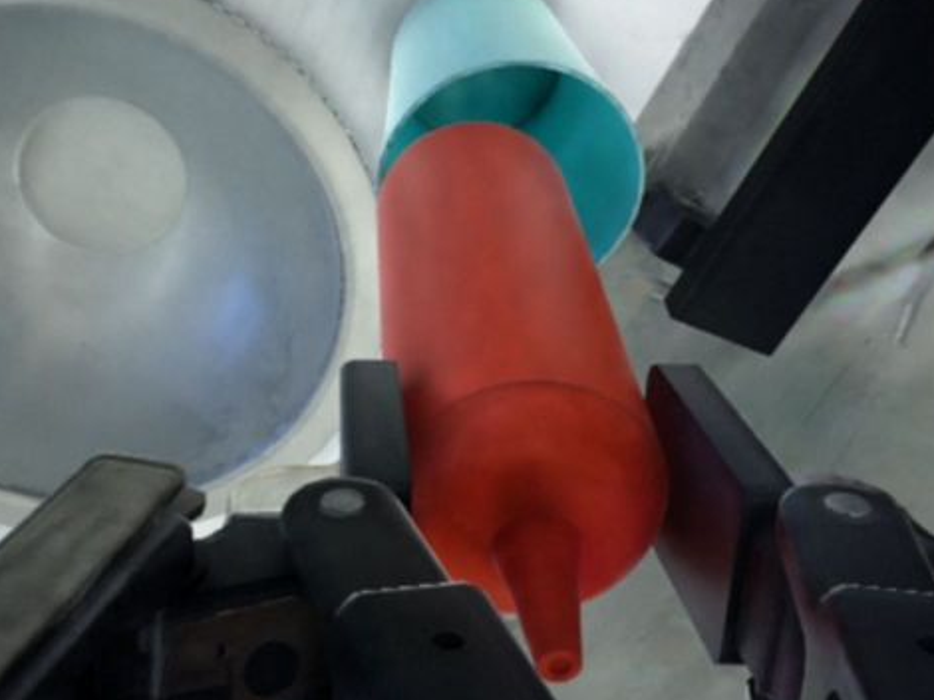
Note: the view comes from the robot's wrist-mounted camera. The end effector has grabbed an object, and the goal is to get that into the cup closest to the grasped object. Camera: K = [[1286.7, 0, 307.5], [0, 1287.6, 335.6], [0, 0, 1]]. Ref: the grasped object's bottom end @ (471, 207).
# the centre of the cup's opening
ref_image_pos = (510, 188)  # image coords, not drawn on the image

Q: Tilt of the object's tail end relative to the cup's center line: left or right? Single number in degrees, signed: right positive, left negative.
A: 0
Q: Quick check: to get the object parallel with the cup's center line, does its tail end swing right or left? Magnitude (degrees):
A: 0°
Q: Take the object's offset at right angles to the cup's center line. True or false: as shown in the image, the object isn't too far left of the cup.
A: False
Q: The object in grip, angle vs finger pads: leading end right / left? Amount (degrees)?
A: right, 1°
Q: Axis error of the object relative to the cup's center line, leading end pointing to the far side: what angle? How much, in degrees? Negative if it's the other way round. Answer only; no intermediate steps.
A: 1
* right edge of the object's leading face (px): (565, 185)
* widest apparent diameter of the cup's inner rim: 260 px
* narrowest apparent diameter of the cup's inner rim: 228 px
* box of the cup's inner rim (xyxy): [382, 66, 639, 298]
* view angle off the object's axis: 26°
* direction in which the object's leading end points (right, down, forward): [0.03, -0.52, 0.85]
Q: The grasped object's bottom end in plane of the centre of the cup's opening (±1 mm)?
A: no
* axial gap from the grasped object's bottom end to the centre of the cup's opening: 5.3 mm
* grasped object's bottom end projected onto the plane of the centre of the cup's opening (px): (468, 194)
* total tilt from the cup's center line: 1°
